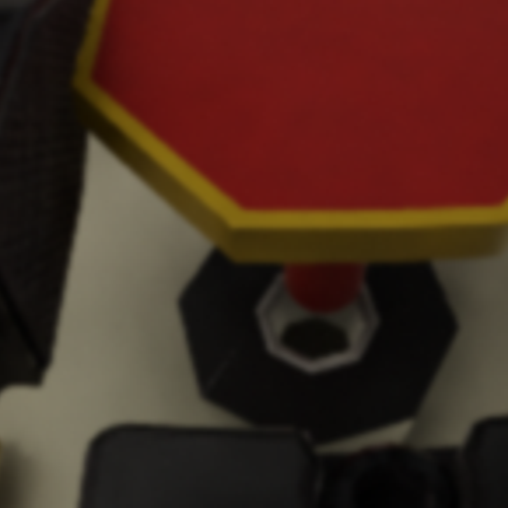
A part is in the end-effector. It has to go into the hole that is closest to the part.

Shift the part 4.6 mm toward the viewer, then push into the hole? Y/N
No. Swing the part's rear end 8° toward the viewer, pivoting on its lower end. Then make that move, and guide it straight in.

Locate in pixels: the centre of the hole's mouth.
[317, 315]

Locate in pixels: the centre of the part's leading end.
[322, 287]

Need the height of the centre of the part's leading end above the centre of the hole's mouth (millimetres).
1.5 mm

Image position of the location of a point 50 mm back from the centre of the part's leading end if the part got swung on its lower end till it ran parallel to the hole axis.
[343, 112]

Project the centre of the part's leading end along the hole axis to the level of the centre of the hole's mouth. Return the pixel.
[322, 291]
